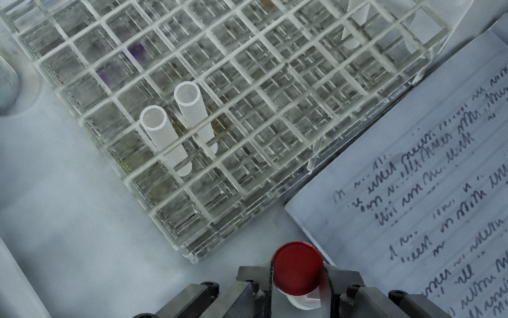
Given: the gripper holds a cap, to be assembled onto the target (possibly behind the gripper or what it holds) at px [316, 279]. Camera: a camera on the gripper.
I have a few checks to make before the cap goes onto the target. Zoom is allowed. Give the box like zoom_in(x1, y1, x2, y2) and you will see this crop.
zoom_in(230, 158, 390, 318)
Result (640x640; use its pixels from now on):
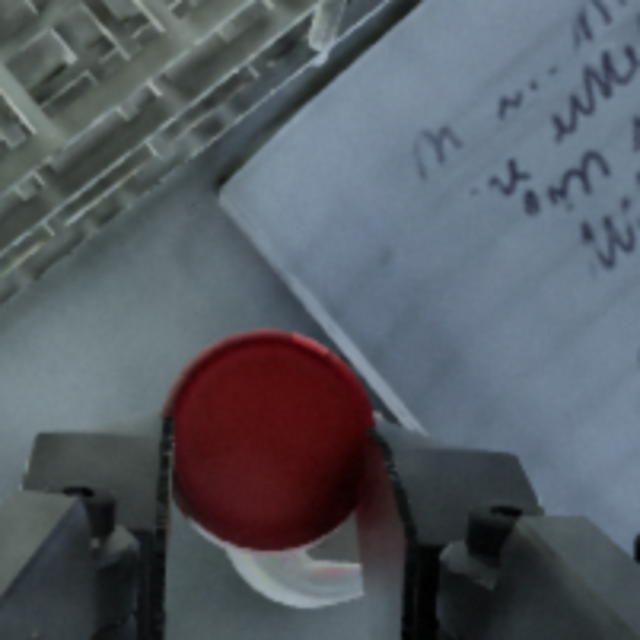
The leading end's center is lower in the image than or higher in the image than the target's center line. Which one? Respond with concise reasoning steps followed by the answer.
Leading end at (264, 450), target at (345, 484)
Gap along the axis ≈ 5.1 mm
Pushed straight on, it lands at (261, 454)
Its miss has a component of 30.5 px up in the image
Scale that way ≈ 9.14 px/mm
Offset = 30.5 / 9.14 = 3.3 mm
Final answer: Higher
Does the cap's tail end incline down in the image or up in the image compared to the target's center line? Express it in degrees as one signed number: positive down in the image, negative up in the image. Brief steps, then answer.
Leading end at (264, 450)
10 mm back along its center line: (266, 440)
If it were straight, that would be at (270, 441)
The difference has a component of 0.3 px up in the image
At about 9.67 px/mm, that's 0.3 / 9.67 = 0.0 mm
Its tail end leans asin(0.0 / 10) = 0° that way
Final answer: 0
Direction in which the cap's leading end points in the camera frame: [0.05, 0.30, 0.95]
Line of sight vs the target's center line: 7°
